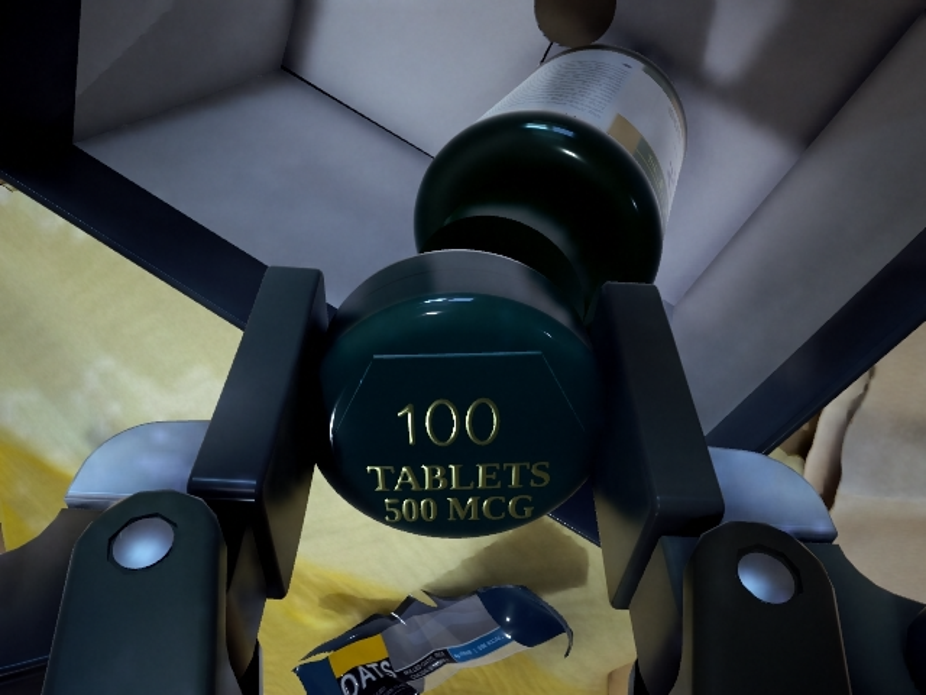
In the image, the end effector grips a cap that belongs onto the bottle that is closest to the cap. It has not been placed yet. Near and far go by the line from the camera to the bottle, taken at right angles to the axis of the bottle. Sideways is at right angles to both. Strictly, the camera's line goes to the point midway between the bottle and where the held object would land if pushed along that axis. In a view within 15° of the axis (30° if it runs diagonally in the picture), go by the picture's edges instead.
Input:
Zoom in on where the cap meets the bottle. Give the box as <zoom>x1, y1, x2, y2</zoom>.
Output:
<zoom>270, 80, 660, 470</zoom>
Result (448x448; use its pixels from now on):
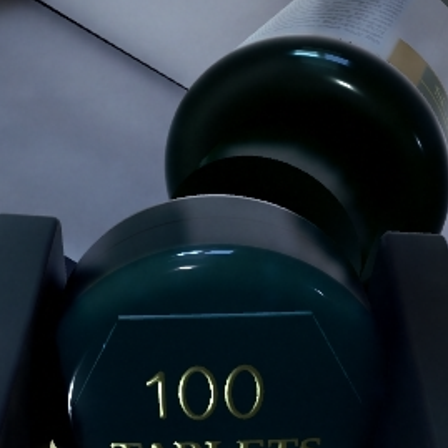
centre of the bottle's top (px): x=258, y=253
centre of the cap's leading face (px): x=213, y=333
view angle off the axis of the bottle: 33.2°
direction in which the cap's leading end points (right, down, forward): [-0.03, -0.53, 0.85]
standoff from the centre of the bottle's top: 21.1 mm
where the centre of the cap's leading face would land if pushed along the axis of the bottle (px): x=261, y=256

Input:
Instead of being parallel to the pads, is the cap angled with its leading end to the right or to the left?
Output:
left

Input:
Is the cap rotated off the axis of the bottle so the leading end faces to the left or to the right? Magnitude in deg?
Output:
18.1° left

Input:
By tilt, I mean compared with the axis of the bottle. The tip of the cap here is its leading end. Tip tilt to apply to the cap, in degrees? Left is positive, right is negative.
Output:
-18.1°

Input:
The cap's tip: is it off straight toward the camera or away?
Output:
Away, by 10.6°.

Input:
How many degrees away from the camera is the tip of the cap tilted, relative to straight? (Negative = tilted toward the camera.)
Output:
10.6°

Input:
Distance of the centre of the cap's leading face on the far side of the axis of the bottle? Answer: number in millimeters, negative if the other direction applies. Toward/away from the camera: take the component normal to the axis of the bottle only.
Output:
0.2
